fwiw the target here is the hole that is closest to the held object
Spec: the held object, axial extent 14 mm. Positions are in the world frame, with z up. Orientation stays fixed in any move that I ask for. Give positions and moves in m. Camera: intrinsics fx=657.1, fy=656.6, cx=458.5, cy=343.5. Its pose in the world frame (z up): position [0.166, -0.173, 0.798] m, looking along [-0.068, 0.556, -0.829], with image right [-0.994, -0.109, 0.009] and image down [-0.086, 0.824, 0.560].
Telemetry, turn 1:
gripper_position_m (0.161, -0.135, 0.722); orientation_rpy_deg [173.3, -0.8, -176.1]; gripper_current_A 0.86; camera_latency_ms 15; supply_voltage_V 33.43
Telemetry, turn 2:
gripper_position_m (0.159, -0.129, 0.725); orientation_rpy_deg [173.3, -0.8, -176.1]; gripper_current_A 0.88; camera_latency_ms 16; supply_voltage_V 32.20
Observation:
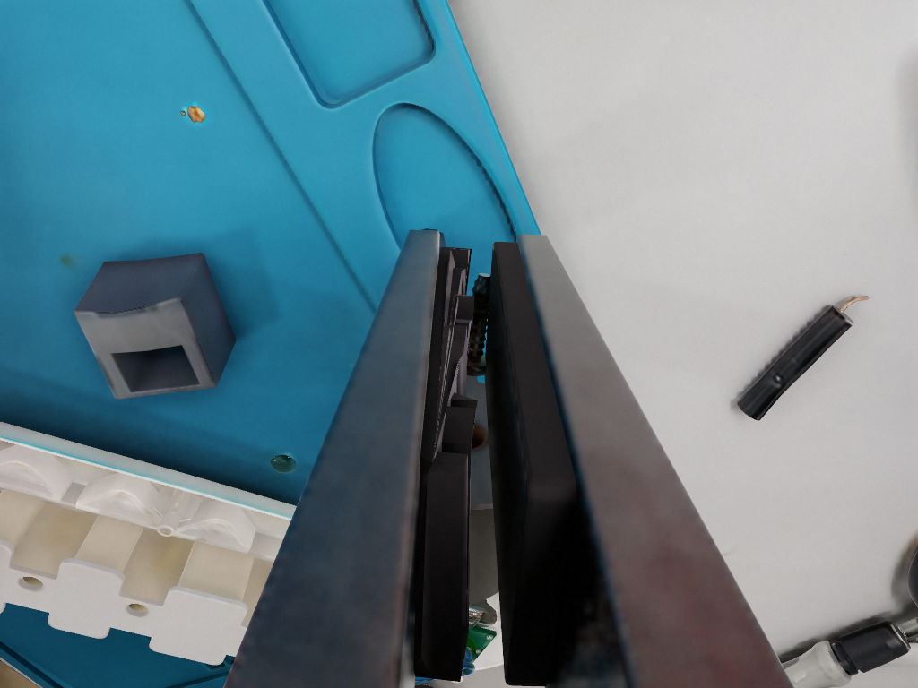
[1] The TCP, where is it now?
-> (0.159, -0.129, 0.725)

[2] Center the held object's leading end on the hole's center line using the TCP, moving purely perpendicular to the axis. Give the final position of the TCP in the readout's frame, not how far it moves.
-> (0.159, -0.129, 0.728)

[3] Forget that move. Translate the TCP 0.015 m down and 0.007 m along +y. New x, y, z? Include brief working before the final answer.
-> Now at (0.159, -0.129, 0.725)
Move by (0.000, 0.007, -0.015)
x: 0.159 + 0.000 = 0.159
y: -0.129 + 0.007 = -0.122
z: 0.725 - 0.015 = 0.710
Answer: (0.159, -0.122, 0.710)
